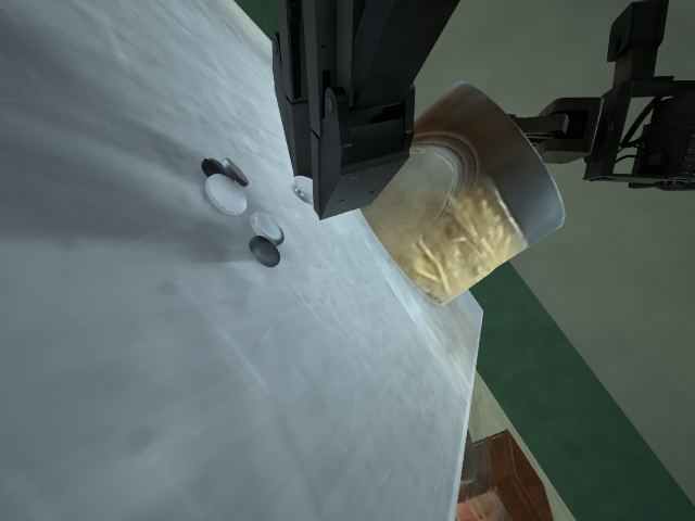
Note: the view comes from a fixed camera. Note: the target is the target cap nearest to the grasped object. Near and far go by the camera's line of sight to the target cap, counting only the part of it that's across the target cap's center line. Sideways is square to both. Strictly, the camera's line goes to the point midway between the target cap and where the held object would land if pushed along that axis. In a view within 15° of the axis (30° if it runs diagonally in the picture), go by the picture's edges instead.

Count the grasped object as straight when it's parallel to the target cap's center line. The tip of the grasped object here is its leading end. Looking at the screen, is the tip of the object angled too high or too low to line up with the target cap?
Too low

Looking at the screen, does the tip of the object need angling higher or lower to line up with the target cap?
Higher

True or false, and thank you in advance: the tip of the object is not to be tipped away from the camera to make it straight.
True
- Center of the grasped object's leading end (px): (309, 193)
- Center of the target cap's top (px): (270, 226)
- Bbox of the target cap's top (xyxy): [253, 210, 285, 243]
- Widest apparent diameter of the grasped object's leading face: 43 px
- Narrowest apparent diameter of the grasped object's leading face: 19 px
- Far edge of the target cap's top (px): (276, 221)
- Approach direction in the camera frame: [-0.76, 0.55, 0.34]
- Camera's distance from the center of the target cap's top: 14.6 cm
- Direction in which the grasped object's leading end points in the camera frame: [-0.54, 0.65, 0.54]
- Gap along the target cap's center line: 25.9 mm
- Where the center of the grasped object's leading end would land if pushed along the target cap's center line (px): (271, 227)
